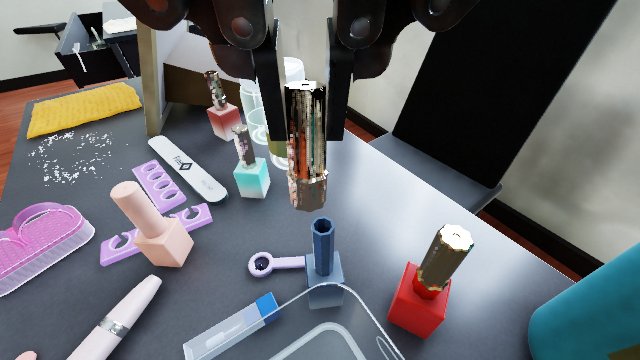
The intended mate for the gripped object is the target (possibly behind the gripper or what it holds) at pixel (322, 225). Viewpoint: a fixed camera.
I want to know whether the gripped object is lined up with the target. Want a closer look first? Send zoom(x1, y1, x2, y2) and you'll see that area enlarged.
zoom(210, 90, 400, 280)
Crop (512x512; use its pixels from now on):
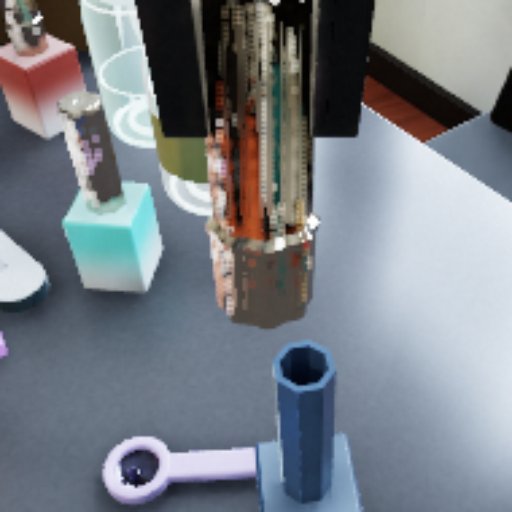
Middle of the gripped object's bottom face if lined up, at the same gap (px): [302, 278]
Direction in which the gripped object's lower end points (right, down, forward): [0.00, 0.84, 0.54]
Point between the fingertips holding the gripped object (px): [259, 93]
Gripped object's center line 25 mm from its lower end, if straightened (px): [257, 189]
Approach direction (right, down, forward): [0.02, 0.72, 0.69]
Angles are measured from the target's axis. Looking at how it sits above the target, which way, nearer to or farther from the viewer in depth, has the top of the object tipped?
Away from the viewer
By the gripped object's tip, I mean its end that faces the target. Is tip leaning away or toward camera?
toward
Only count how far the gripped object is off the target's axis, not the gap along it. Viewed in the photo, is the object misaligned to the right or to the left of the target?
Left
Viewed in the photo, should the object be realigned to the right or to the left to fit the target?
Right
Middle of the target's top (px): [304, 365]
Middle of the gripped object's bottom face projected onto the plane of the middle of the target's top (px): [272, 385]
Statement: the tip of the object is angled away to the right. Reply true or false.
false
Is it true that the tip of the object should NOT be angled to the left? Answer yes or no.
yes
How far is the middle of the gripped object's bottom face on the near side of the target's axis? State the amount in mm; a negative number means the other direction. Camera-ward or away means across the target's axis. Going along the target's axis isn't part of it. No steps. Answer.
4.6
